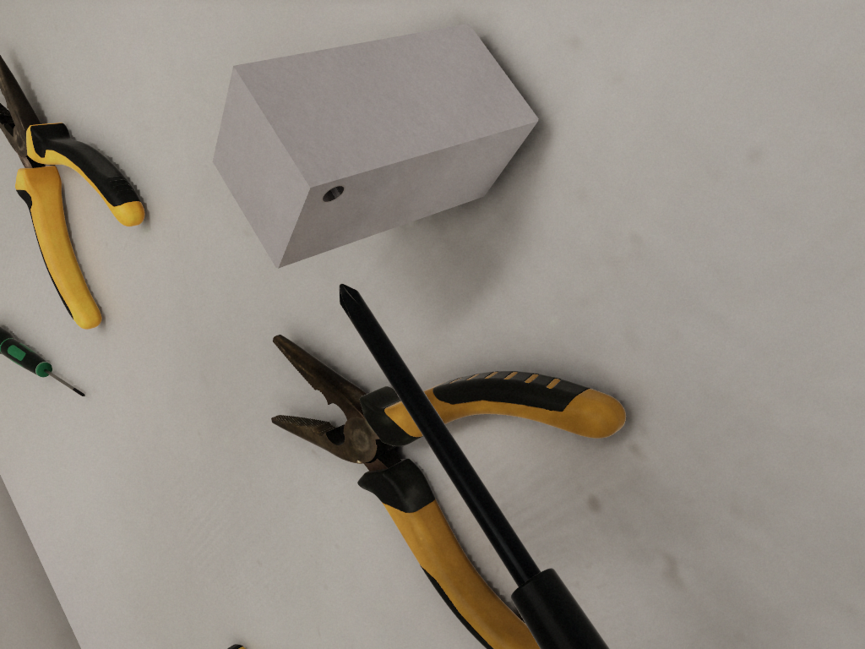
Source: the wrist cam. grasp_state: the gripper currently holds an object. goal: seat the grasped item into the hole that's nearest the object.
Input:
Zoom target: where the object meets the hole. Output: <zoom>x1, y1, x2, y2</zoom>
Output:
<zoom>90, 110, 410, 430</zoom>
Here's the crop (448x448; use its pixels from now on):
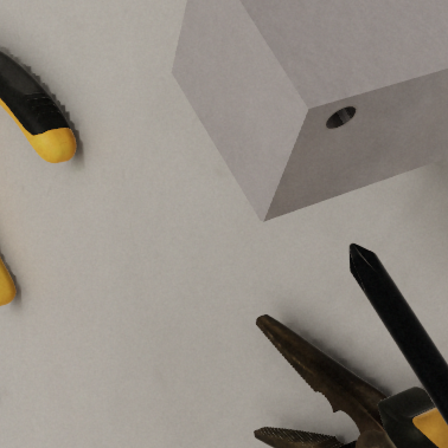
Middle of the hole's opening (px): (341, 117)
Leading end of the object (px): (351, 245)
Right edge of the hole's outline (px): (355, 108)
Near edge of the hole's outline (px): (337, 111)
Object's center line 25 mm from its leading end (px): (432, 371)
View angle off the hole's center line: 65°
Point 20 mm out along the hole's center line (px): (406, 219)
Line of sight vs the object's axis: 56°
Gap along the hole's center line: 20 mm
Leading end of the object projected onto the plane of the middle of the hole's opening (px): (287, 140)

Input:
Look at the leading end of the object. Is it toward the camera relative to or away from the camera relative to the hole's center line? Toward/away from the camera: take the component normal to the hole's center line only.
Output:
Toward

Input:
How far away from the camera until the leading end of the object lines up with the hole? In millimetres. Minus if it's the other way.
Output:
3

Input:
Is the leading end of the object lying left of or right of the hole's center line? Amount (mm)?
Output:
Left, 9 mm

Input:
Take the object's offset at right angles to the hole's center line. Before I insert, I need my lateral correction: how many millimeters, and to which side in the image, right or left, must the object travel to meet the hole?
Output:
9 mm, right

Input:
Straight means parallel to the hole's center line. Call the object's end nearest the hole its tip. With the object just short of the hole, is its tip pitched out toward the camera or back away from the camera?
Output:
Back away from the camera

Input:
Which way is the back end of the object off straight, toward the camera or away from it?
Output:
Toward the camera, by 15°.
